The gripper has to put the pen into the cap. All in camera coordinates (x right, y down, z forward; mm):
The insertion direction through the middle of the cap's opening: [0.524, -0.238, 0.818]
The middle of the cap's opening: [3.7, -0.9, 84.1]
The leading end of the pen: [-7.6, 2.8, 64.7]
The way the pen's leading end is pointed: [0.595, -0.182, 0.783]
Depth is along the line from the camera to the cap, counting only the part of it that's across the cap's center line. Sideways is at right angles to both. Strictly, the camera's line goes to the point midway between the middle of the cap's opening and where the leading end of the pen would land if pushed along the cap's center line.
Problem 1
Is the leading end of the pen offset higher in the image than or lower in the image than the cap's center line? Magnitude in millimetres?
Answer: 1.3 mm higher
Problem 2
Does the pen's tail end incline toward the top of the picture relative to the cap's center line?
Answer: yes
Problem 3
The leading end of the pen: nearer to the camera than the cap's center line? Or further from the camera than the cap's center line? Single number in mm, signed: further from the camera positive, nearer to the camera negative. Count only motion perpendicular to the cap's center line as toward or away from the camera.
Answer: -1.5
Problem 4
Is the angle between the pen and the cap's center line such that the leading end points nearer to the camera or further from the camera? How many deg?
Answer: 3° nearer
